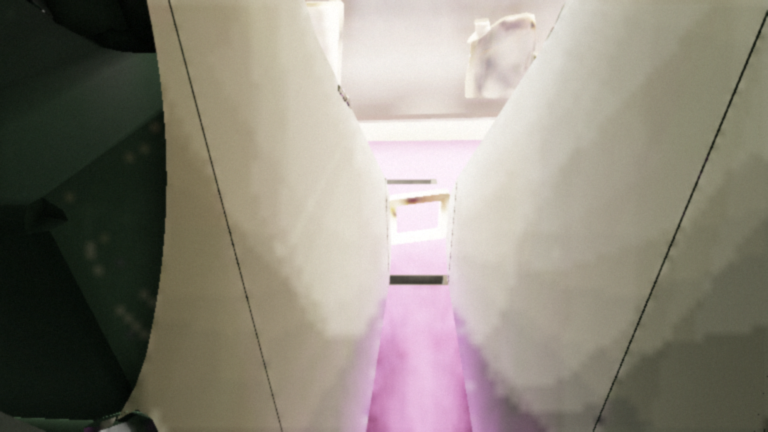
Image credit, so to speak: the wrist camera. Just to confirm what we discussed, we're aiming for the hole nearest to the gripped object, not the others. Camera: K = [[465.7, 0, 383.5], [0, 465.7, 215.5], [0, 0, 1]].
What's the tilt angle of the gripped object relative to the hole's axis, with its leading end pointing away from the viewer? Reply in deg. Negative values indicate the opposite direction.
12
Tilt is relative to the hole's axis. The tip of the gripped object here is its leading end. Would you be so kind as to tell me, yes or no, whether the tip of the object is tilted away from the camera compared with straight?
Yes
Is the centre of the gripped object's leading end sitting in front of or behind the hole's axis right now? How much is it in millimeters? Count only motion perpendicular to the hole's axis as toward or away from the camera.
6 mm behind
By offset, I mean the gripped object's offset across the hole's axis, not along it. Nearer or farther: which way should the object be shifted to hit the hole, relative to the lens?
Nearer
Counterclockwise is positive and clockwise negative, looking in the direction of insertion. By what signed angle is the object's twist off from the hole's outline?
+11°
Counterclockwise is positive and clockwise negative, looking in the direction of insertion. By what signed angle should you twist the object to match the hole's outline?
-11°
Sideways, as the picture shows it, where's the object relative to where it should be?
Too far right
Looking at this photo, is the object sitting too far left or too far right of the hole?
It's sitting too far right.
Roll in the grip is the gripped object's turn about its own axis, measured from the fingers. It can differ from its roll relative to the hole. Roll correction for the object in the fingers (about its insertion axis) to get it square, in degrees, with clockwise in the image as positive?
13°
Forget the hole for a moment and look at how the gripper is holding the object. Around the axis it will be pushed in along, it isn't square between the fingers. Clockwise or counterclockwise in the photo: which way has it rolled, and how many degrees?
counterclockwise, 13 degrees
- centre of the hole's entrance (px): (410, 279)
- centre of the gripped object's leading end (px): (417, 238)
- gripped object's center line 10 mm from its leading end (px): (418, 206)
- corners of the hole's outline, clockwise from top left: (377, 275), (442, 275), (443, 284), (376, 283)
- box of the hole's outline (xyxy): [376, 275, 443, 284]
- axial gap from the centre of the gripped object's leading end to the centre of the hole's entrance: 7 mm
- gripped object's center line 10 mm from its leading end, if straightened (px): (418, 200)
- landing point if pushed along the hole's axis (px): (417, 265)
